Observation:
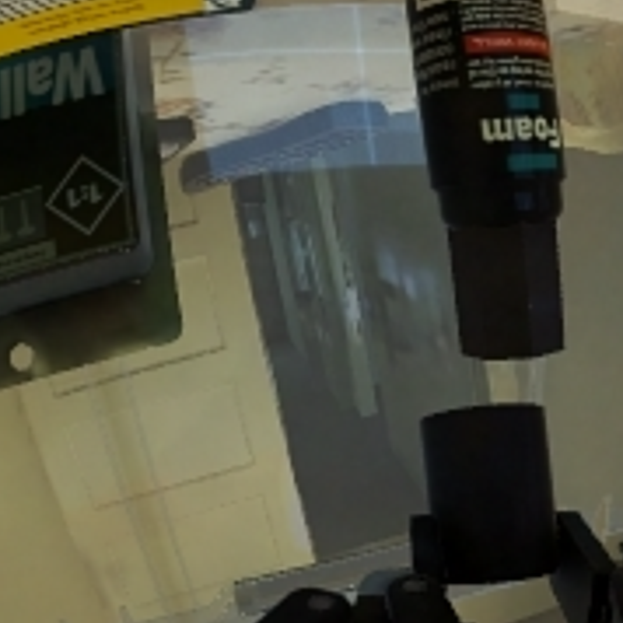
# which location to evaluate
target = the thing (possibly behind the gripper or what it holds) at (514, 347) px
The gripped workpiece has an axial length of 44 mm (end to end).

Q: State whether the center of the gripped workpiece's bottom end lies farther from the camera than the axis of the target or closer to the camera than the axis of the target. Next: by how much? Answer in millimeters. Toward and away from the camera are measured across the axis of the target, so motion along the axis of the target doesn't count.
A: Can't tell exactly from this view: somewhere between 12.0 mm closer and 5.0 mm farther. A closer look or another angle would help.
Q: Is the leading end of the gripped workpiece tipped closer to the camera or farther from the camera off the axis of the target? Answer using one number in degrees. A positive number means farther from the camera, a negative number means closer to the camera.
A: 27.5
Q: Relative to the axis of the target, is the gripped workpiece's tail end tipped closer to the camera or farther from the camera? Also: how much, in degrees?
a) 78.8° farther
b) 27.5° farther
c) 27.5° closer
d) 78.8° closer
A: c
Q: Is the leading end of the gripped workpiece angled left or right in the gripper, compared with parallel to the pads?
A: left
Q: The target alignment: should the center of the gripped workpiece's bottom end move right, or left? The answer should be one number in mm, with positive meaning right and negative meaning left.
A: 10.3
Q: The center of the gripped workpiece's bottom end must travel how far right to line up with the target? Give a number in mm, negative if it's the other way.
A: 10.3
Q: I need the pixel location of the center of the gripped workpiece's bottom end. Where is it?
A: (481, 415)
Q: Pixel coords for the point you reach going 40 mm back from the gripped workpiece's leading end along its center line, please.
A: (496, 562)
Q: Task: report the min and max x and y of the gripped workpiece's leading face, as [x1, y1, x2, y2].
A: [418, 402, 544, 426]
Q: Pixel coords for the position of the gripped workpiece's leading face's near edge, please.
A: (477, 405)
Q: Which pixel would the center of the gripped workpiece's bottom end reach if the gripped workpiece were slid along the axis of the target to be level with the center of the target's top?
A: (475, 352)
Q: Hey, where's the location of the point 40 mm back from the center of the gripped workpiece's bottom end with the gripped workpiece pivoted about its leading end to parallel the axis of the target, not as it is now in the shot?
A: (491, 542)
